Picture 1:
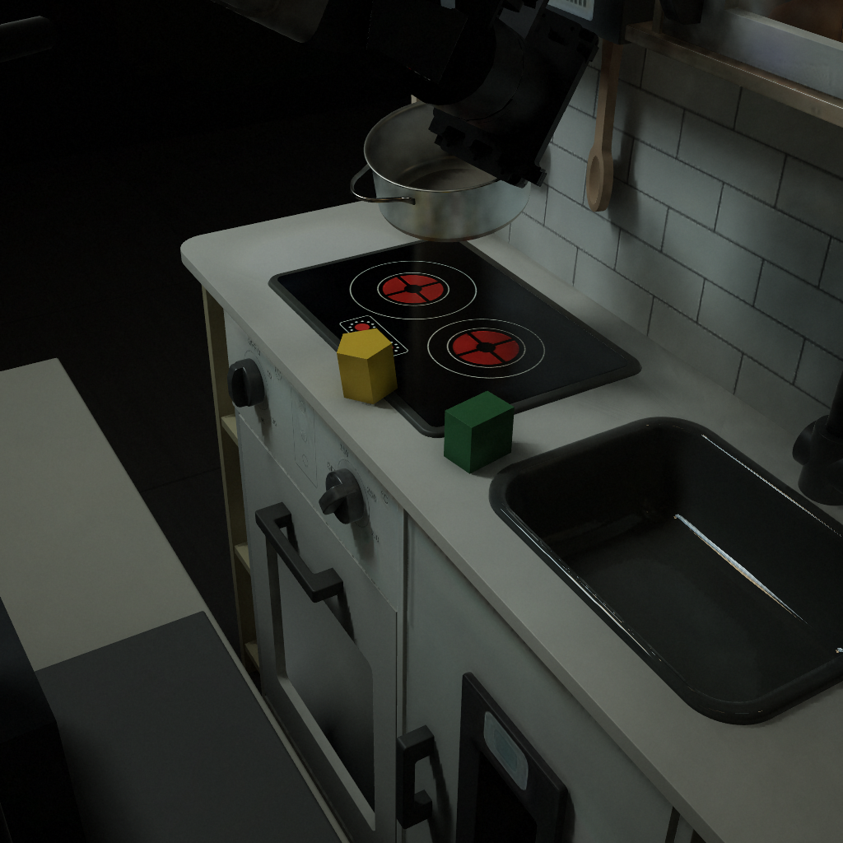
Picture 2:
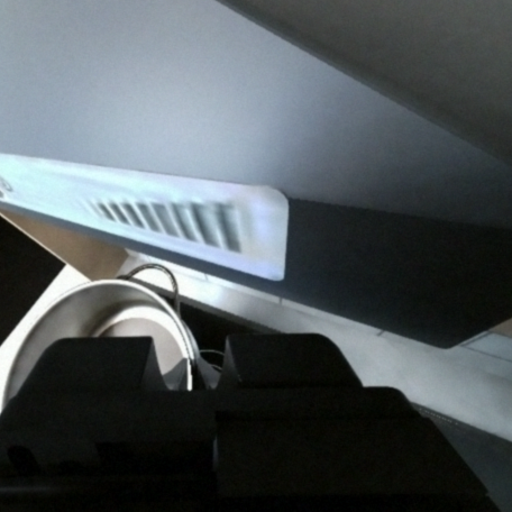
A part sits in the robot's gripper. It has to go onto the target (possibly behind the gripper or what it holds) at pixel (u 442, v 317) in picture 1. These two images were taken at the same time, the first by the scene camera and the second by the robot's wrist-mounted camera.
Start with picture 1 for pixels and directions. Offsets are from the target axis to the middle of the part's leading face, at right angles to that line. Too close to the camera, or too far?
Too close.

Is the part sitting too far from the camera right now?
No

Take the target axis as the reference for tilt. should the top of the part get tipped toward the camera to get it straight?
no

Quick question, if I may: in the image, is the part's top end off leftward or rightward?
It is off 5° leftward.

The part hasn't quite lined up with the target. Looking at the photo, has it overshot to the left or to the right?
It has overshot to the right.

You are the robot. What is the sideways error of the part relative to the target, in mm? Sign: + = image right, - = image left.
+6 mm
